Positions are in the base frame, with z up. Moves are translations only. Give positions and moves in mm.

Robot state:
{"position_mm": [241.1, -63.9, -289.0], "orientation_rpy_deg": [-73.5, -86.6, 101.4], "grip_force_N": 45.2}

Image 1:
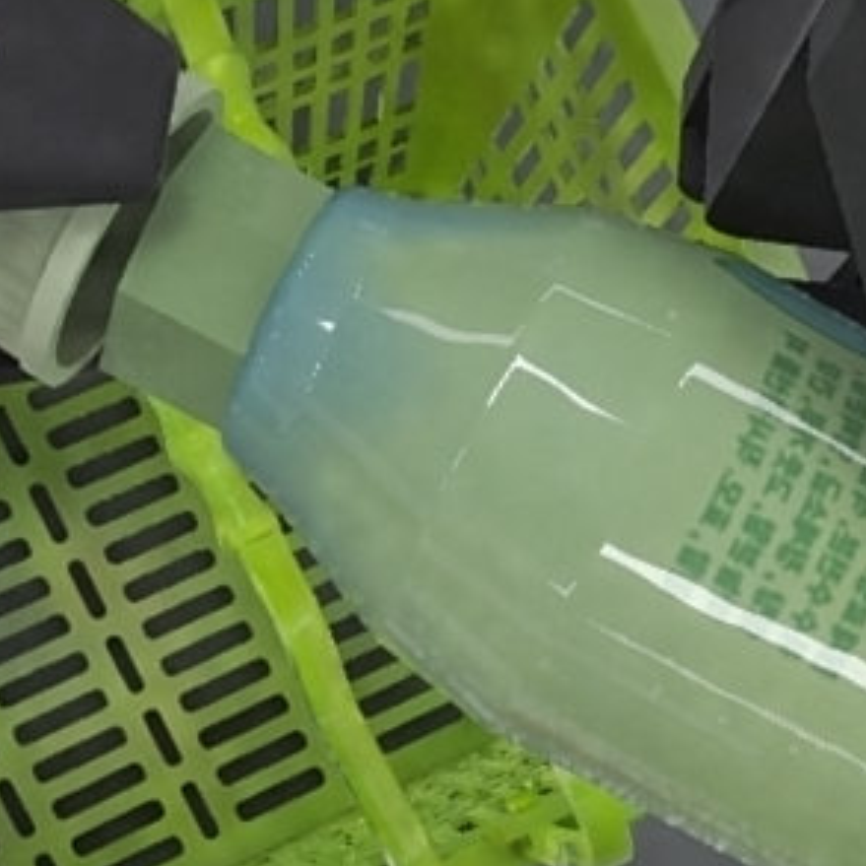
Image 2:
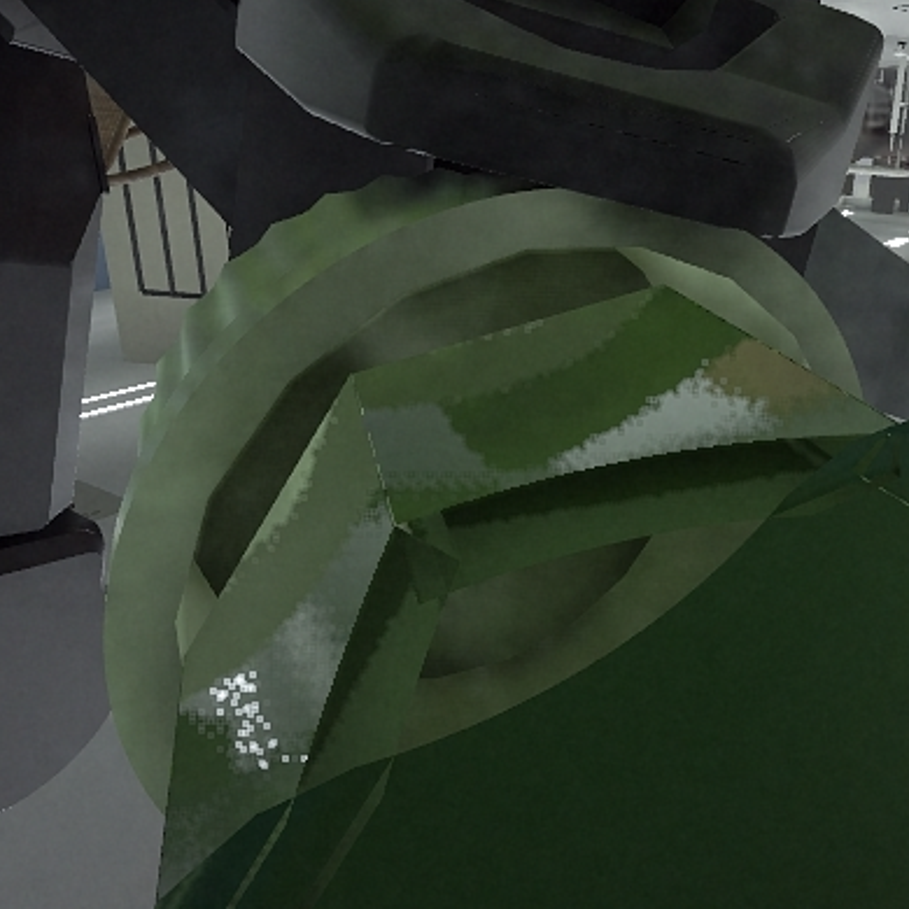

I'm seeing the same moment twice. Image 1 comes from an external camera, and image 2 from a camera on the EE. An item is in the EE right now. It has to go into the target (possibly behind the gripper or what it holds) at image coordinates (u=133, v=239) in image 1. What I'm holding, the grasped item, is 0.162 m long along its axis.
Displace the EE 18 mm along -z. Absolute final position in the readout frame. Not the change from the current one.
[241.1, -63.9, -307.0]
